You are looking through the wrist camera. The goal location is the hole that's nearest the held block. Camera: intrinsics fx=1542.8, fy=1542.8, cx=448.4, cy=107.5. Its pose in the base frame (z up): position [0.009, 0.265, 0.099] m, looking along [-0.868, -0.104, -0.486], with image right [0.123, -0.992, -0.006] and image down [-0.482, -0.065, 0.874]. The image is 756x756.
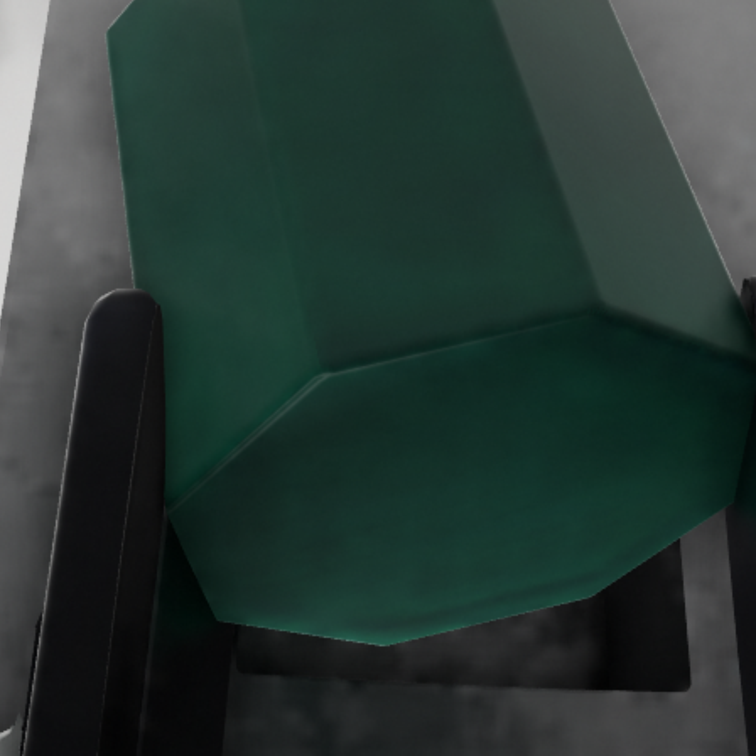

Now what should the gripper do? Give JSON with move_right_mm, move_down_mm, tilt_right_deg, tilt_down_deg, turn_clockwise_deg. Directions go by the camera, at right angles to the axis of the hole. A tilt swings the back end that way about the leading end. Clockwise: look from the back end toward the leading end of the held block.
{"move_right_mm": 6.0, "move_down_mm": -0.1, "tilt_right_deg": 15, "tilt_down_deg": 11, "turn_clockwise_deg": 12}
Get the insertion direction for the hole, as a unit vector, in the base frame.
[-1.00, 0.09, 0.00]
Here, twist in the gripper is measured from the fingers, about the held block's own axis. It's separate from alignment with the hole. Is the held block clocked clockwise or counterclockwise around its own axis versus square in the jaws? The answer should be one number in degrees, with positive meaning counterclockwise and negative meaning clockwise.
13
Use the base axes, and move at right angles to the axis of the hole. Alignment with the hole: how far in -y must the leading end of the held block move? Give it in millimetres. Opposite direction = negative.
6
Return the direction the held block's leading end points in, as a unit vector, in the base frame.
[-0.96, -0.18, 0.19]
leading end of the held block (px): (430, 386)
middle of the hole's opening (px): (468, 437)
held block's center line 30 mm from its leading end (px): (397, 151)
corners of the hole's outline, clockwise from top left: (265, 204), (660, 241), (691, 694), (232, 676)
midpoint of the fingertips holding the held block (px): (473, 327)
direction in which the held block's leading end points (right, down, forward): [0.06, 0.64, 0.76]
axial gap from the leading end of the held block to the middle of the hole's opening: 13 mm
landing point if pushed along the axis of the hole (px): (400, 433)
